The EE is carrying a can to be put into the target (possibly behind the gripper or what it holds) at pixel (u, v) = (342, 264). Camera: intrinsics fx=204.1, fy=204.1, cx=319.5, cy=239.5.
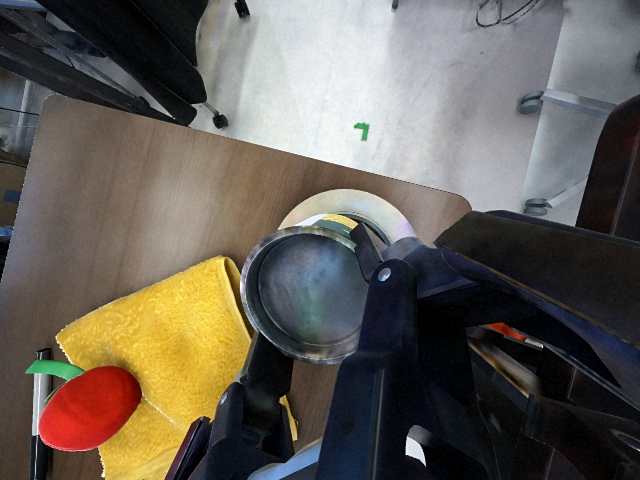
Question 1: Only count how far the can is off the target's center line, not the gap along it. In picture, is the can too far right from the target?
No
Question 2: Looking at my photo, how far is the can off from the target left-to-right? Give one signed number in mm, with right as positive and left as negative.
-9 mm
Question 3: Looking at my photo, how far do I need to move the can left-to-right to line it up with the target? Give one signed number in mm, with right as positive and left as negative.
+9 mm
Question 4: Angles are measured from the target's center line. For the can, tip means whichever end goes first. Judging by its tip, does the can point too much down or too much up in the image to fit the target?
up
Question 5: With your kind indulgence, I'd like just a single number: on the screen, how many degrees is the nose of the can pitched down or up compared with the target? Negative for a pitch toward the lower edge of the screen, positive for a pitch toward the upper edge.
+14°
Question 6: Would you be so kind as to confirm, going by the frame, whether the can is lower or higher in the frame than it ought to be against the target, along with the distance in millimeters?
Higher, 5 mm
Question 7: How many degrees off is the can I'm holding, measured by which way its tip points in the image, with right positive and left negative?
4°
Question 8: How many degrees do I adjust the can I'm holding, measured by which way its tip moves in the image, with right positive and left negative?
-4°
